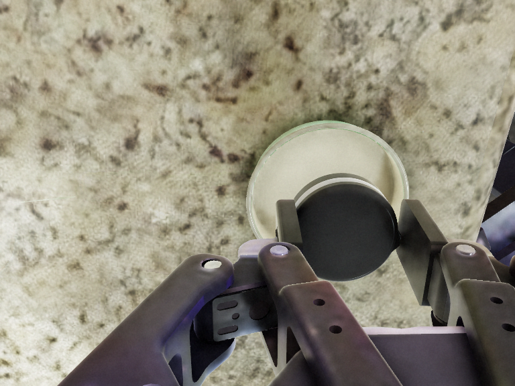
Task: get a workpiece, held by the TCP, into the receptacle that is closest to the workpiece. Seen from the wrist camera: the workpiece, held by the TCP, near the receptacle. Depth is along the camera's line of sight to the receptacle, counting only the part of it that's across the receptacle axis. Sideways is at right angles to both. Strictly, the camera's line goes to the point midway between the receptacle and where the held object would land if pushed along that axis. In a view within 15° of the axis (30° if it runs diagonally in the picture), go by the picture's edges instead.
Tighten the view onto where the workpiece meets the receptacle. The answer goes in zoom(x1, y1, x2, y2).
zoom(120, 60, 410, 350)
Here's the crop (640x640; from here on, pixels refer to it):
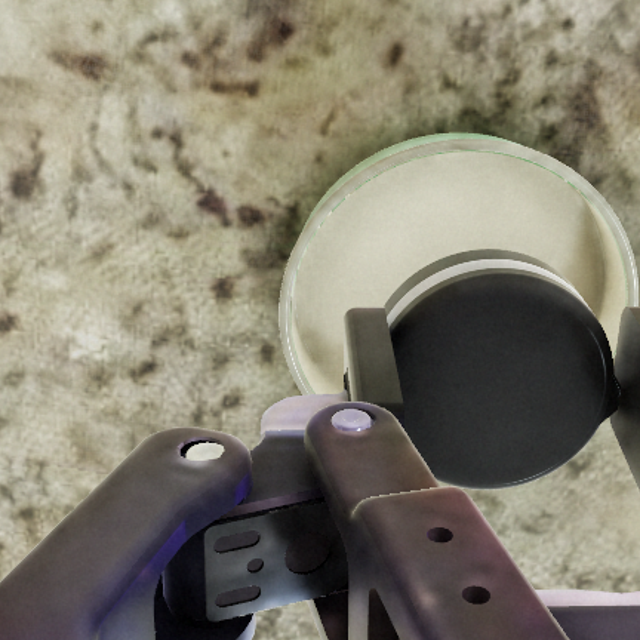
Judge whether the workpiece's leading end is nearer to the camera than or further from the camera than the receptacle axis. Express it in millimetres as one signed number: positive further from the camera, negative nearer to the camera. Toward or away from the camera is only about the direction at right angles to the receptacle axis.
-5.4
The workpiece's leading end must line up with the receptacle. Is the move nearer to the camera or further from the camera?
Further
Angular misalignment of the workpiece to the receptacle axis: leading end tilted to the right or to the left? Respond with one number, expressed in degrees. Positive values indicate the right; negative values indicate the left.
-1
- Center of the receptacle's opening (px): [459, 317]
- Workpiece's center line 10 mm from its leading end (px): [491, 379]
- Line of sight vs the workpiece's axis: 28 deg
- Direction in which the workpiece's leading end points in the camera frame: [-0.02, -0.37, 0.93]
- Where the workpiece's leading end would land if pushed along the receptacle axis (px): [455, 293]
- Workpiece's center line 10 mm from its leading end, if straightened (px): [490, 380]
